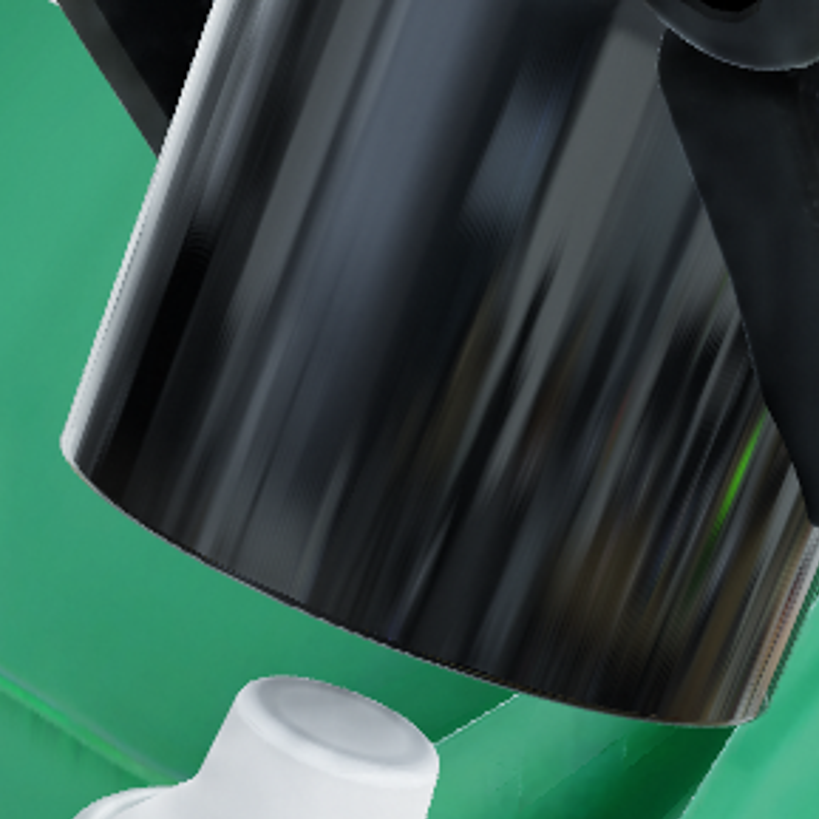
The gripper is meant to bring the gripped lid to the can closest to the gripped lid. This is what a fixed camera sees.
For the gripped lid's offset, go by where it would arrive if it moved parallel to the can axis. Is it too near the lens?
No
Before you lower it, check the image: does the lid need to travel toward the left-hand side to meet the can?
Yes
